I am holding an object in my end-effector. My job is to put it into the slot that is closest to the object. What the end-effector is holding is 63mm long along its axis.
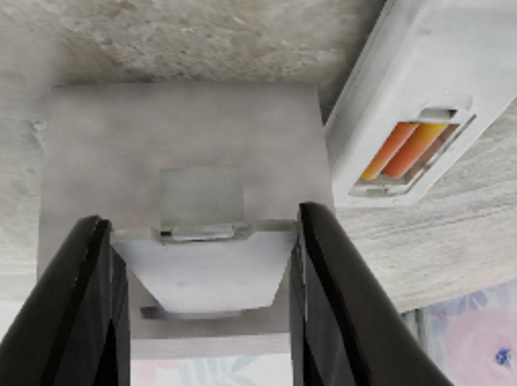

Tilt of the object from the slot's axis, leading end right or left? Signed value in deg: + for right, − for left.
+6
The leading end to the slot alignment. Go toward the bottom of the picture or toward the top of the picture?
Up
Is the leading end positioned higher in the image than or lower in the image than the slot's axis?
Lower
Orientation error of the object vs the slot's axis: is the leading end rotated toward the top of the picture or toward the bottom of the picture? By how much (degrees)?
Up, 1°
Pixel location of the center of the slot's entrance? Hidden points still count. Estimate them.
(190, 311)
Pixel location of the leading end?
(218, 306)
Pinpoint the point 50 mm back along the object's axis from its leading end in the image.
(207, 251)
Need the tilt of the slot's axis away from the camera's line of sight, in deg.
10°
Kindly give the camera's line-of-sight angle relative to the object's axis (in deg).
9°
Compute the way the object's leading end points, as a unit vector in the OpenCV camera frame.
[0.02, 0.34, 0.94]
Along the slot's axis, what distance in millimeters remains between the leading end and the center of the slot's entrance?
Can't tell exactly from nearly end-on: roughly 10 to 25 mm. A side view would help.
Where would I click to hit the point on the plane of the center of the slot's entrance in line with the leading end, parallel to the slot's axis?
(215, 315)
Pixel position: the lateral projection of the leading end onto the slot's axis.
(191, 302)
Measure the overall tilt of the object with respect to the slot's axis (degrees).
6°
